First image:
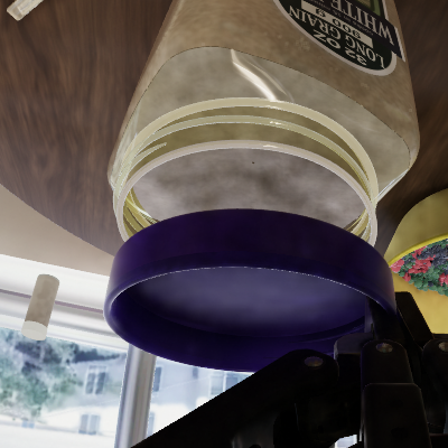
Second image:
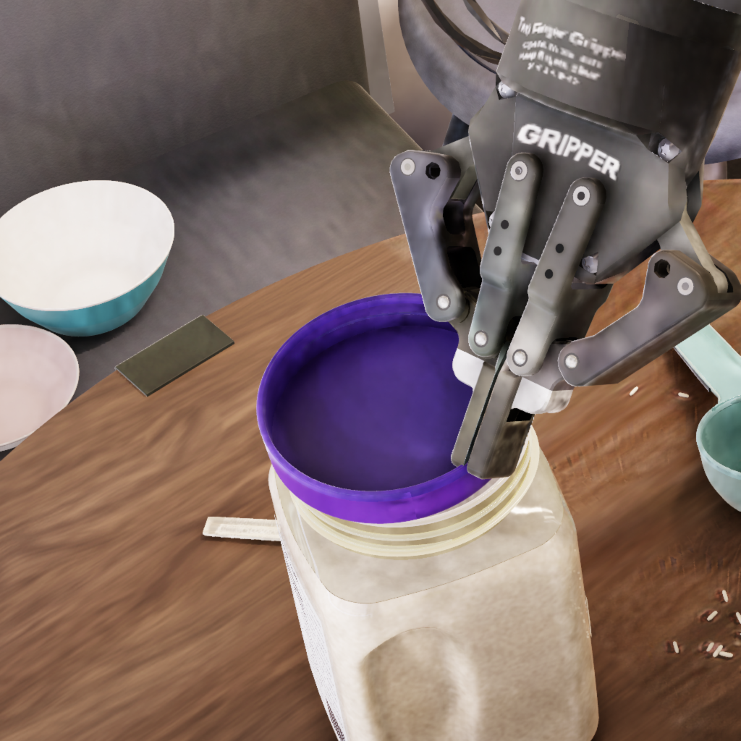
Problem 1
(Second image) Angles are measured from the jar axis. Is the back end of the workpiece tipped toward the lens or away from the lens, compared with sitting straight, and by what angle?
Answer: Toward the lens, 4°

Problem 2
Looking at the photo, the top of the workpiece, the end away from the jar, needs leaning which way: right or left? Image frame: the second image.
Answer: right

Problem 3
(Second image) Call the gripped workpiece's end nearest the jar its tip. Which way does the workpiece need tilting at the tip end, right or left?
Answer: Left

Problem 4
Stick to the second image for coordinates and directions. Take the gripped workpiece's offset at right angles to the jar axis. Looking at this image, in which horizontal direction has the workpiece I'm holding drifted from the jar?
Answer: To the left.

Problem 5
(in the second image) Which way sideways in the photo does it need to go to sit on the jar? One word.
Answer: right

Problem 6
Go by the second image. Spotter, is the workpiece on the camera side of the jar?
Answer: Yes

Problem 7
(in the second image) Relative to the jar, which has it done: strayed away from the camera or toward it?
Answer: toward
